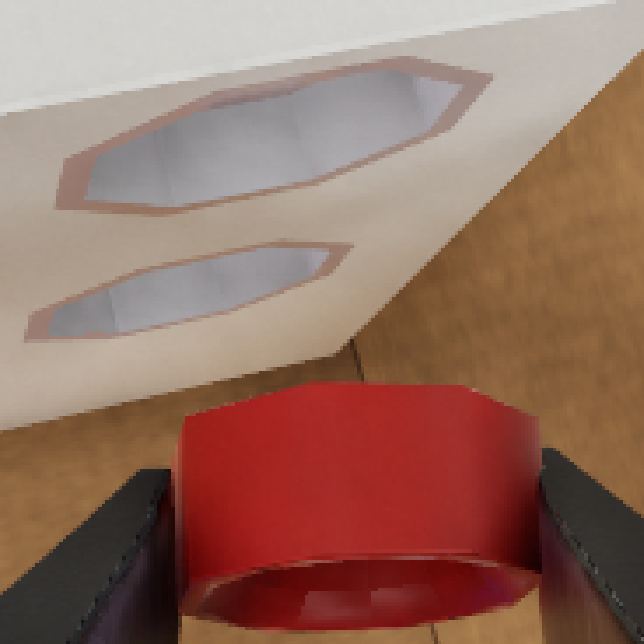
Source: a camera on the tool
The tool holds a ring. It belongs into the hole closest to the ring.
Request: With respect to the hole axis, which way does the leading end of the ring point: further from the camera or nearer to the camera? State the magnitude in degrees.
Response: Further, 11 deg
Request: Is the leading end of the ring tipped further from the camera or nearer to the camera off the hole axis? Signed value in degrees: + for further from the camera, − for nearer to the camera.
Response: +11
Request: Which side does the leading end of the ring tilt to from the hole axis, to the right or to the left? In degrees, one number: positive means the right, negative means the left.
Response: +12
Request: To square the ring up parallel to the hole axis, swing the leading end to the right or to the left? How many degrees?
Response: Left, 12 deg
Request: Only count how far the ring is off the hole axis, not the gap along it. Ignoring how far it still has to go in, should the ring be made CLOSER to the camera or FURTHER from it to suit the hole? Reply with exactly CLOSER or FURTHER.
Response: CLOSER
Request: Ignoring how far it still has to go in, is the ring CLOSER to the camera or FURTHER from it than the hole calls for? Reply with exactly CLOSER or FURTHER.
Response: FURTHER
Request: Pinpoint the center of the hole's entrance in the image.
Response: (272, 143)
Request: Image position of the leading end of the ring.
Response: (353, 437)
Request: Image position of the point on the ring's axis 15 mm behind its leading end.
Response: (361, 596)
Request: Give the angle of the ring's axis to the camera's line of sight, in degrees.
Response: 73 deg
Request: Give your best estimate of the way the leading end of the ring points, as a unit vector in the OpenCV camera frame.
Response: [-0.07, -0.96, 0.27]
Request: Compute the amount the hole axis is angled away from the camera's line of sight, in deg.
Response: 76 deg
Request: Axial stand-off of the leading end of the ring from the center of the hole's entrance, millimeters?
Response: 27.8 mm
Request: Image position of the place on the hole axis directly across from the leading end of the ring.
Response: (351, 434)
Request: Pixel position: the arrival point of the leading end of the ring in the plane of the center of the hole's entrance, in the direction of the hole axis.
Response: (275, 149)
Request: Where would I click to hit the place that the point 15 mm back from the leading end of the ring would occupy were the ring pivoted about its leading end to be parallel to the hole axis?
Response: (395, 594)
